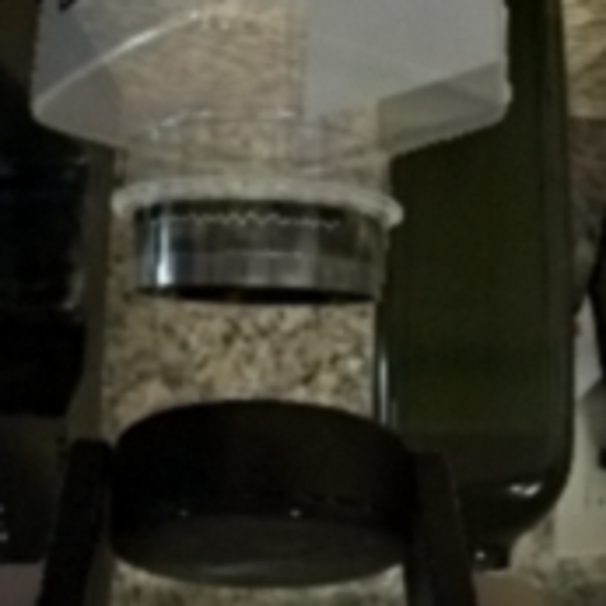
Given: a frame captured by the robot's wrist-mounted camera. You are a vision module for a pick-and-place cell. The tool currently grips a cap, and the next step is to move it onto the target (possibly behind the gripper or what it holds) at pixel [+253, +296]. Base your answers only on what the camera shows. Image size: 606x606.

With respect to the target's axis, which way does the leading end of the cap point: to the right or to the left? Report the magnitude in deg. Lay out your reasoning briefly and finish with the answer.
Leading end at (260, 458)
10 mm back along its center line: (260, 509)
If it were straight, that would be at (259, 511)
The difference has a component of 0.3 px to the right
At about 5.44 px/mm, that's 0.3 / 5.44 = 0.1 mm
Its rear end leans asin(0.1 / 10) = 1° that way, so its leading end points to the left
=> 1° left
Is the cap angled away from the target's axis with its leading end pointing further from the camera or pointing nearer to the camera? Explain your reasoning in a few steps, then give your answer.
If it were straight, the cap would be seen about 96° from end-on
It's seen about 69° from end-on
Its rear end leans 96 - 69 = 27° nearer to the camera, so its leading end points further from the camera
=> Further
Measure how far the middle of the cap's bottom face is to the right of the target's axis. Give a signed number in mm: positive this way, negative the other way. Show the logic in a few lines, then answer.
Leading end at (260, 458), target at (253, 296)
Gap along the axis ≈ 30.6 mm
Pushed straight on, it lands at (265, 296)
Its miss has a component of 11.3 px to the right
Scale that way ≈ 5.3 px/mm
Offset = 11.3 / 5.3 = 2.1 mm
=> 2.1
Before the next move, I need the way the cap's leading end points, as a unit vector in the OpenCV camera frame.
[-0.01, -0.79, 0.62]
